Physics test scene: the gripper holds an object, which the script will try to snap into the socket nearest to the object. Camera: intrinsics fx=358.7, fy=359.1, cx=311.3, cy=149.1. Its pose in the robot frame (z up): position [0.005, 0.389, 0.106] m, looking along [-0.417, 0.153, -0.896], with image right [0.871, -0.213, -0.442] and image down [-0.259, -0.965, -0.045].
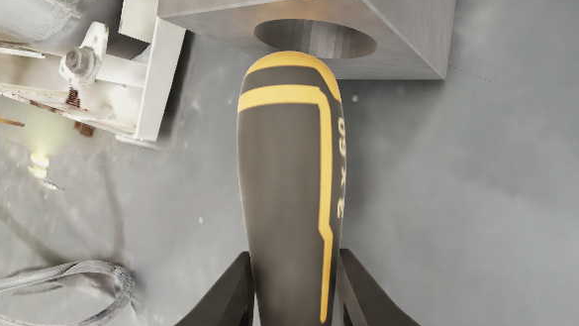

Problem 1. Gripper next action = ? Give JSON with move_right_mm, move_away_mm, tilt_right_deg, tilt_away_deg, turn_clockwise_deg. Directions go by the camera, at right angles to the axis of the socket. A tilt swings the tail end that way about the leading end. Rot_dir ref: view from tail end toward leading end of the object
{"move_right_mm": 7.1, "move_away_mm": -13.7, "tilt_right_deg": -8, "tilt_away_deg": 9, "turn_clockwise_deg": 0}

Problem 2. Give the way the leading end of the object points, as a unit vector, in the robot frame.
[0.18, 0.98, -0.07]

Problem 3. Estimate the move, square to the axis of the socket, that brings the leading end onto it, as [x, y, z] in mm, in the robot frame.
[12.1, -4.8, 8.3]

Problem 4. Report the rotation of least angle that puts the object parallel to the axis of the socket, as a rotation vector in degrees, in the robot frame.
[4, -2, -11]

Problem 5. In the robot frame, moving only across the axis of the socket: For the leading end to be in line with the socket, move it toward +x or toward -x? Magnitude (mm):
+x, 12.1 mm
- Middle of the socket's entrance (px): (315, 42)
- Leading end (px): (289, 57)
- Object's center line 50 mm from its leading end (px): (291, 220)
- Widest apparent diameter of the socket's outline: 125 px
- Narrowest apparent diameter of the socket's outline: 36 px
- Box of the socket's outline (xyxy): [253, 18, 377, 58]
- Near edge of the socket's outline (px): (320, 20)
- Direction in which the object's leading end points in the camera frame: [-0.02, -0.99, 0.14]
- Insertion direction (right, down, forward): [0.12, -0.99, -0.01]
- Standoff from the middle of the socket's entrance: 1.8 mm
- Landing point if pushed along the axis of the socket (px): (289, 51)
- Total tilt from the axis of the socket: 12 degrees
